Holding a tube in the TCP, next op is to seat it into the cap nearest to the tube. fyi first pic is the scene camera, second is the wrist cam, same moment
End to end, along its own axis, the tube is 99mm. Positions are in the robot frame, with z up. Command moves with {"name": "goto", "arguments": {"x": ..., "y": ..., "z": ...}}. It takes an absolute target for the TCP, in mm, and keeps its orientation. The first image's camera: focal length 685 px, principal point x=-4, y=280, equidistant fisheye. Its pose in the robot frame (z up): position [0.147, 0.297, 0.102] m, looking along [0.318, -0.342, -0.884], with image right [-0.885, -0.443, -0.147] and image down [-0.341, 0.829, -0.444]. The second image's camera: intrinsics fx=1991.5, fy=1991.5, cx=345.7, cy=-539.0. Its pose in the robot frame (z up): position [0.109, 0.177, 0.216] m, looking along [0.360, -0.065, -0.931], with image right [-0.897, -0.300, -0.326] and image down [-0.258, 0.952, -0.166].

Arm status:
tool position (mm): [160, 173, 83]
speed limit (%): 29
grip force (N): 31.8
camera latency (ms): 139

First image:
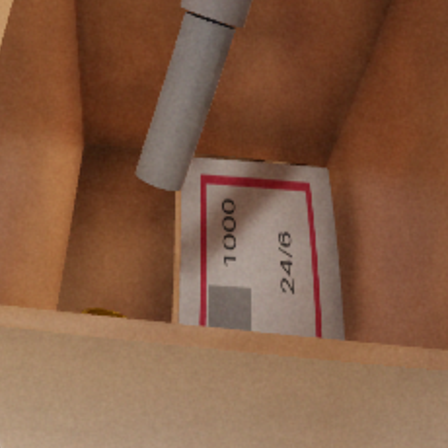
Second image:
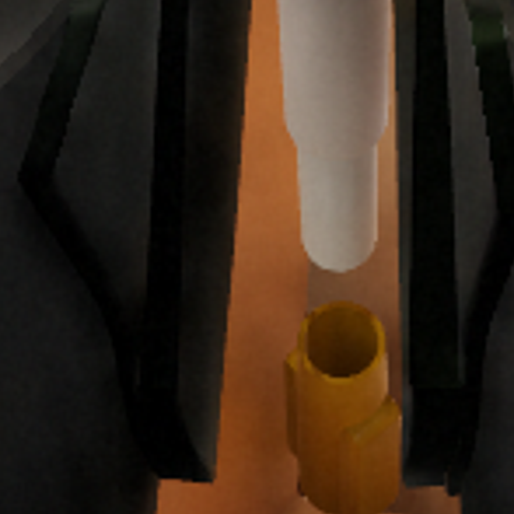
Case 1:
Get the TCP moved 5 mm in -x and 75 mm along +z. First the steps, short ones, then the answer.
Now at [160, 173, 83]
Move by [-5, 0, 75]
x: 160 - 5 = 155
y: 173 + 0 = 173
z: 83 + 75 = 158
Final answer: {"name": "goto", "arguments": {"x": 155, "y": 173, "z": 158}}
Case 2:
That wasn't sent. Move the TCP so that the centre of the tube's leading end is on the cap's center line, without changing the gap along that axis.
{"name": "goto", "arguments": {"x": 161, "y": 171, "z": 81}}
